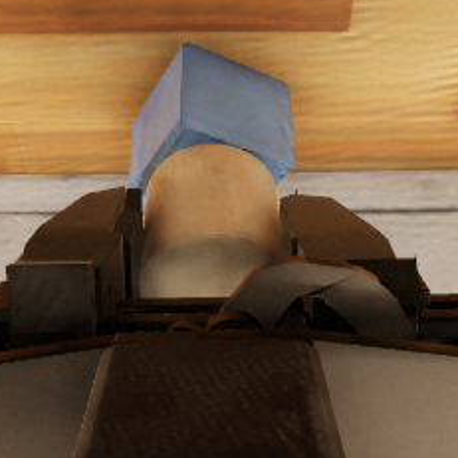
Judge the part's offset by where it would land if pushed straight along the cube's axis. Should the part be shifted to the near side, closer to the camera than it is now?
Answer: No
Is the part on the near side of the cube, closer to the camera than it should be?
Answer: Yes
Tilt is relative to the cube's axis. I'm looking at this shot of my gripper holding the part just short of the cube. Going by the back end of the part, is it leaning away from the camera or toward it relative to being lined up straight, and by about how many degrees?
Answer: Toward the camera, 12°
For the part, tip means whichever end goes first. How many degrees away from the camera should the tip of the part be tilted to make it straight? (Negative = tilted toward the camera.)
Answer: -12°
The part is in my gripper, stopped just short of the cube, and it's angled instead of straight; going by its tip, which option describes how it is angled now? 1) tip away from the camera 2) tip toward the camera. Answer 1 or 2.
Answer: 1
